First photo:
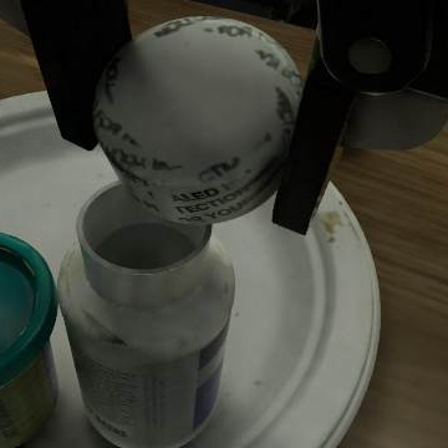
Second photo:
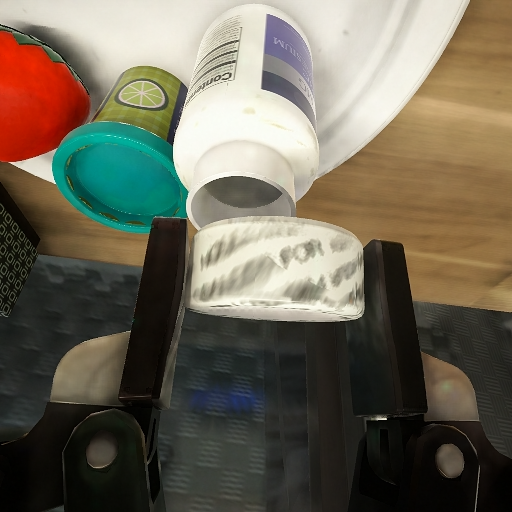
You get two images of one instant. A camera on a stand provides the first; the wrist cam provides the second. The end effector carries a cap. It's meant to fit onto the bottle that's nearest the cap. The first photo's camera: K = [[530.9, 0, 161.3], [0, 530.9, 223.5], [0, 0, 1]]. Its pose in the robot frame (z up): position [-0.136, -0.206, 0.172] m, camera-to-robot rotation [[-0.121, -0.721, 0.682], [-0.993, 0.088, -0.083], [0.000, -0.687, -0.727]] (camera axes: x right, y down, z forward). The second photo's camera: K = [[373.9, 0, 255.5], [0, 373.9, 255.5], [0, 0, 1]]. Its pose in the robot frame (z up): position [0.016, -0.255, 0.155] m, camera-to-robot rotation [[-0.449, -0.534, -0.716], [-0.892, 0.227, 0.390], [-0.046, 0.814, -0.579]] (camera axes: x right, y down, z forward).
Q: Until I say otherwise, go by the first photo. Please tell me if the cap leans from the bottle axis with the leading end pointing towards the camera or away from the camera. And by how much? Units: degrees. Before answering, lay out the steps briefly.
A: If it were straight, the cap would be seen about 52° from end-on
It's seen about 32° from end-on
Its rear end leans 52 - 32 = 20° towards the camera, so its leading end points away from the camera
So: 20° away
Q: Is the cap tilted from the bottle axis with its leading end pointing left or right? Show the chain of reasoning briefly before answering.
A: Leading end at (203,144)
10 mm back along its center line: (199,117)
If it were straight, that would be at (205,104)
The difference has a component of 6.8 px left
At about 5.05 px/mm, that's 6.8 / 5.05 = 1.3 mm
Its rear end leans asin(1.3 / 10) = 7° that way, so its leading end points right
So: right
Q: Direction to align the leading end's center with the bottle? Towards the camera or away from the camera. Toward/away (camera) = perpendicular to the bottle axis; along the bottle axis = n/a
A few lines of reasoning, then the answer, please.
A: The first photo: leading end at (203,144), bottle at (144,220)
The second photo: leading end at (277,241), bottle at (240,214)
Let g be the gap along the axis, d the offset away from the first photo's camera, and s the offset to the right in the first photo
s ≈ 12.6 mm
In the first photo it looks 15.8 mm out along the axis: 0.69 g + 0.72 d - 0.05 s = 15.8
In the second photo it looks 5.6 mm out along the axis: 0.75 g - 0.61 d - 0.27 s = 5.6
Solving: g = 17.2 mm, d = 6.4 mm
So: towards
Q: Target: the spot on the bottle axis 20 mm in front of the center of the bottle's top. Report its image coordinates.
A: (142,152)
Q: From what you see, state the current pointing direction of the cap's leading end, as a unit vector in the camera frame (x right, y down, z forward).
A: [0.14, 0.39, 0.91]
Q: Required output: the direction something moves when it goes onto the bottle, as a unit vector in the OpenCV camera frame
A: [0.00, 0.69, 0.73]
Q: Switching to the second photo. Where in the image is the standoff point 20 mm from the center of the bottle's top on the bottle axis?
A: (235,273)
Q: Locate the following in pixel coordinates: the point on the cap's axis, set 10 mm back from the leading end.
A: (274,283)
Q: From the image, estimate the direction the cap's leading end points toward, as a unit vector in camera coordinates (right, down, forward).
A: [0.06, -0.97, 0.24]
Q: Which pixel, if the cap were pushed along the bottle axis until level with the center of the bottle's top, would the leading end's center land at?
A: (277,189)
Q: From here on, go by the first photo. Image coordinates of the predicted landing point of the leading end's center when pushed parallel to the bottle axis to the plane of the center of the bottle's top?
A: (198,202)
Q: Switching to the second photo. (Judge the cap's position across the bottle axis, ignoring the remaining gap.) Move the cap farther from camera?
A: Yes
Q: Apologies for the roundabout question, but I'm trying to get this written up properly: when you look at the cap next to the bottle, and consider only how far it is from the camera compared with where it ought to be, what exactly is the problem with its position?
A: It's too close to the camera
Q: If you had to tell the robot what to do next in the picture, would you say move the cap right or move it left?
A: I'd say move it left.
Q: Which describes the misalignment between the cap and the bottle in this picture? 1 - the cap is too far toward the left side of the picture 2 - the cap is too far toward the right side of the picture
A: 2
